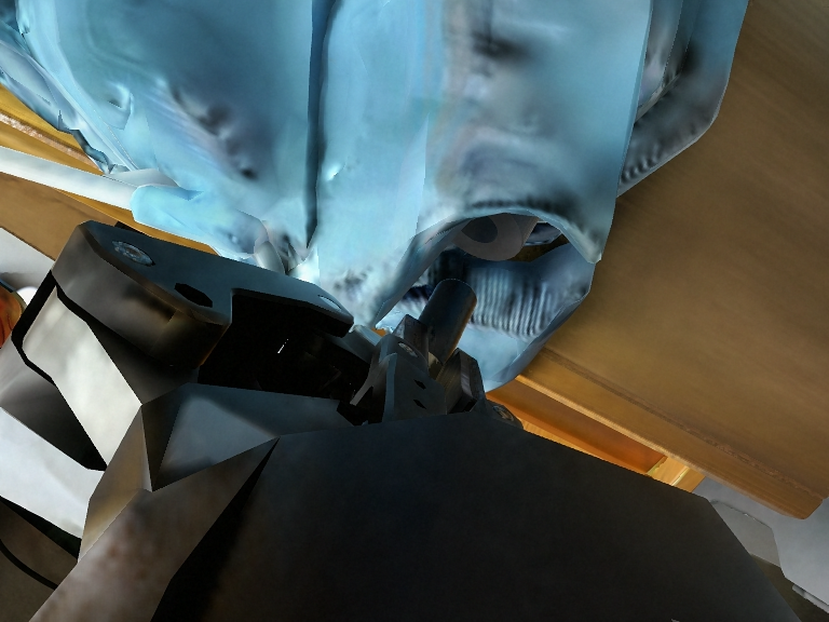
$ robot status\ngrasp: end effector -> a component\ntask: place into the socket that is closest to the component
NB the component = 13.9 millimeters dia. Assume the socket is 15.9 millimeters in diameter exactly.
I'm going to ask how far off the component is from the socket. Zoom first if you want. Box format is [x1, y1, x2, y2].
[390, 180, 600, 390]
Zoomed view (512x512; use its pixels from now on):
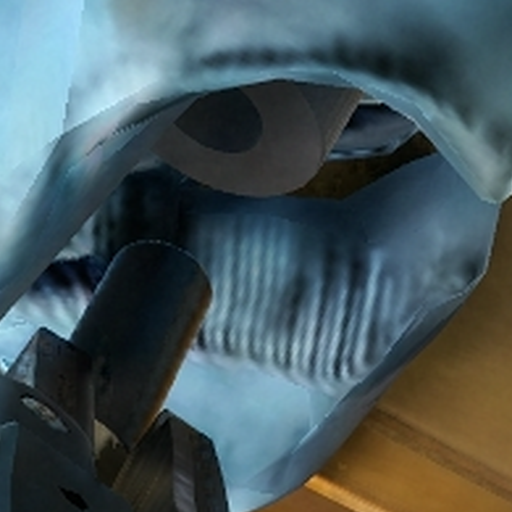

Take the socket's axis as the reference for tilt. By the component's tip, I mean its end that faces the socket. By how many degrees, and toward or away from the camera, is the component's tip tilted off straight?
15 degrees, away from the camera.

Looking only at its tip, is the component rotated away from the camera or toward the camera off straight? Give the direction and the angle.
Away from the camera, 15°

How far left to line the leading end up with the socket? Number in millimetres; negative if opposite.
7

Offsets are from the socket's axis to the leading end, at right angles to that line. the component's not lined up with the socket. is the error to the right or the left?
to the right

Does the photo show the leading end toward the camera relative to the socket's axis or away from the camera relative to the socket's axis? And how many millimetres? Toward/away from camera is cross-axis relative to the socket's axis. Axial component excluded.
3 mm toward

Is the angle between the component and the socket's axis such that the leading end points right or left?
left

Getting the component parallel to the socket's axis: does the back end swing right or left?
left
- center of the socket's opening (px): (210, 111)
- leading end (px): (163, 279)
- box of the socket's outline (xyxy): [159, 67, 262, 153]
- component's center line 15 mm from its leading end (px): (123, 356)
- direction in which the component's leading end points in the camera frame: [0.37, -0.64, 0.67]
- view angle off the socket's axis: 54°
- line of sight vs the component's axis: 45°
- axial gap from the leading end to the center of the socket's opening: 28 mm
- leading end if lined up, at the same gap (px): (113, 260)
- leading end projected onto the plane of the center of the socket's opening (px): (258, 127)
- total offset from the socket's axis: 7 mm
